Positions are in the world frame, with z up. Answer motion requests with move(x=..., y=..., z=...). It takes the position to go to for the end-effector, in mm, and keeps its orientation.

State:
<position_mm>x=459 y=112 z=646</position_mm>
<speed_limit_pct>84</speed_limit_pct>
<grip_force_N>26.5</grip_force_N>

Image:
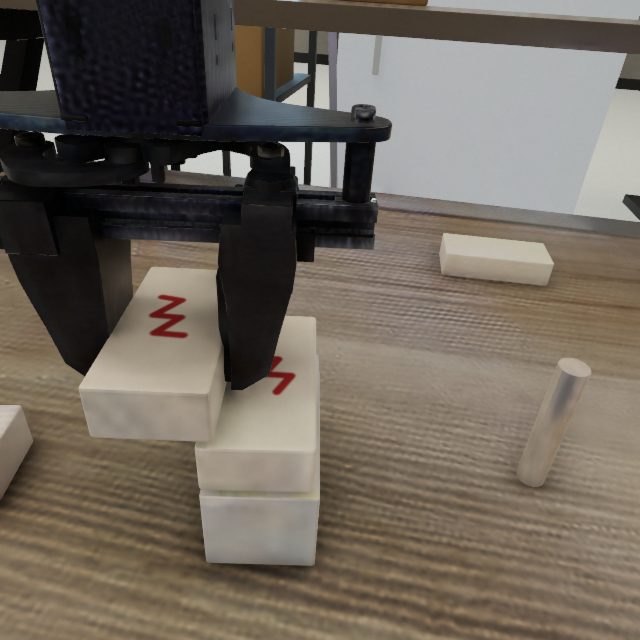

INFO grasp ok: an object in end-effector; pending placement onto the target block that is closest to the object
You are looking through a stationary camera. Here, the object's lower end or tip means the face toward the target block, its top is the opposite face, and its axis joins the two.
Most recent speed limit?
84%
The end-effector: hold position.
move(x=459, y=112, z=646)
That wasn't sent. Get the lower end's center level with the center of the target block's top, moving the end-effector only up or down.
move(x=459, y=112, z=645)
